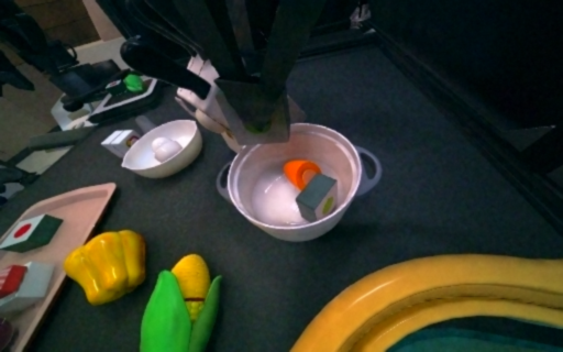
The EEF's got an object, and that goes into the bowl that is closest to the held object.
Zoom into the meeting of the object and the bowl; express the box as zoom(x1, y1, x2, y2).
zoom(130, 60, 410, 340)
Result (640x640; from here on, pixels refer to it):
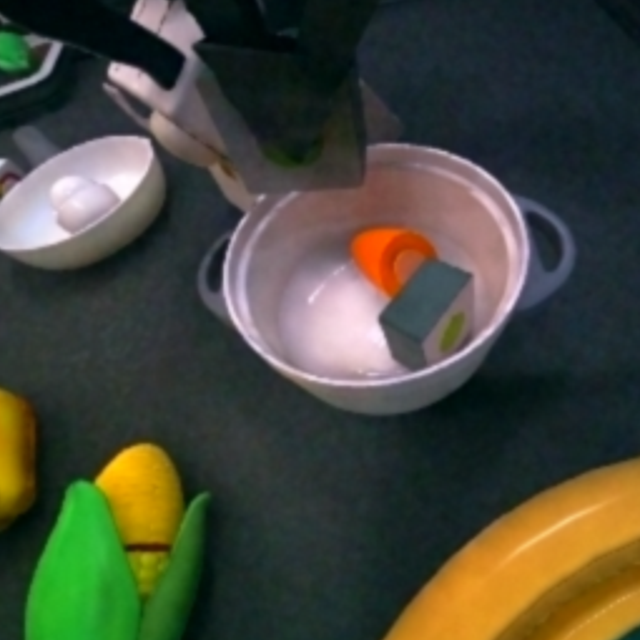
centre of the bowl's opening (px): (365, 238)
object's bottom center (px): (310, 169)
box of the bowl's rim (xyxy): [226, 146, 523, 381]
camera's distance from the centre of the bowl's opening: 14.6 cm
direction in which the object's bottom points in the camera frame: [0.16, 0.59, 0.79]
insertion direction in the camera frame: [0.19, 0.60, 0.78]
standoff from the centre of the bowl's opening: 35.4 mm
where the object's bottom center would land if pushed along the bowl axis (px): (333, 240)
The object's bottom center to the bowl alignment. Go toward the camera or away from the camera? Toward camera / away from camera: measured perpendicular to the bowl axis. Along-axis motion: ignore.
toward
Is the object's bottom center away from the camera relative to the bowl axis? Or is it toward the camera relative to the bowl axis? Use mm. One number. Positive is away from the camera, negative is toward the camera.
+3.2
